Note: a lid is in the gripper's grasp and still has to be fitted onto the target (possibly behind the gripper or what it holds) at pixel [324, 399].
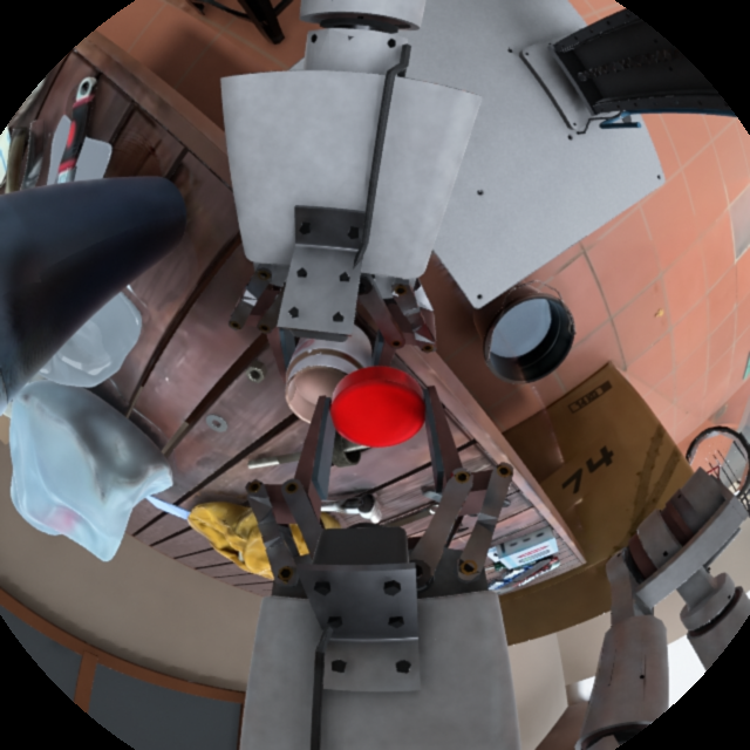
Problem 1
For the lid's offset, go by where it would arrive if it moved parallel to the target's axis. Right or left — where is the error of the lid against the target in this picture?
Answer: Right
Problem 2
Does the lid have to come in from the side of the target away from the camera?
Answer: No
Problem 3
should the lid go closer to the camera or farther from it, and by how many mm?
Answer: farther from the camera, 4.4 mm
